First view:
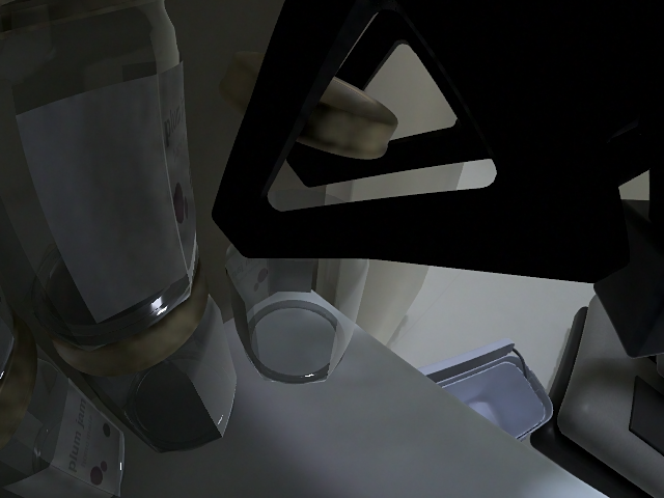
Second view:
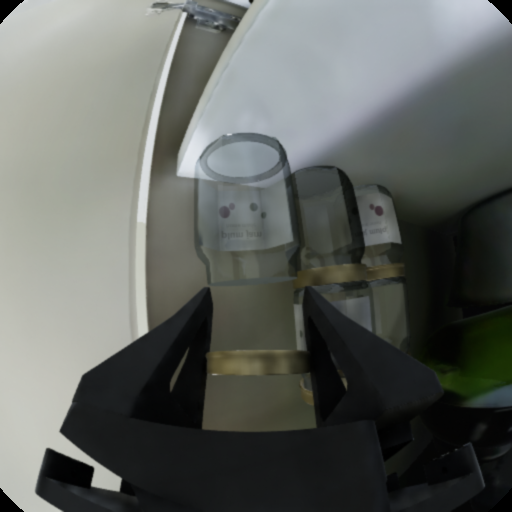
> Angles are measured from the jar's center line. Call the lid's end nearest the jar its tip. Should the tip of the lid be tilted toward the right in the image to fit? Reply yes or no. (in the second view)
no
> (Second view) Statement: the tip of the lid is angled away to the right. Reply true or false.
true
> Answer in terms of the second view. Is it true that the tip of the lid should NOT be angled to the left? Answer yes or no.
no
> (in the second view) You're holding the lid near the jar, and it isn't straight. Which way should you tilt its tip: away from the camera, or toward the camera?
toward
